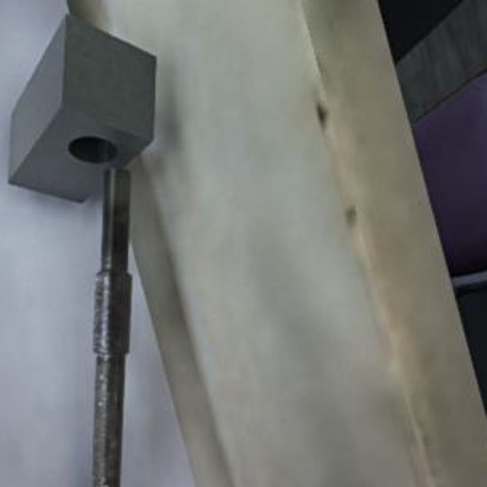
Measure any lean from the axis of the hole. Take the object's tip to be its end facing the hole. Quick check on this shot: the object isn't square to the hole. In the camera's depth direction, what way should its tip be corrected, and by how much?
Away from the camera, 8°
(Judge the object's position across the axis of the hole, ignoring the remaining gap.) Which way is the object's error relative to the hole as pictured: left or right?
Right
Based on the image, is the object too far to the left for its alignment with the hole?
No
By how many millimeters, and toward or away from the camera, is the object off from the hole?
6 mm away from the camera.
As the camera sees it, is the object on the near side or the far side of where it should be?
the far side
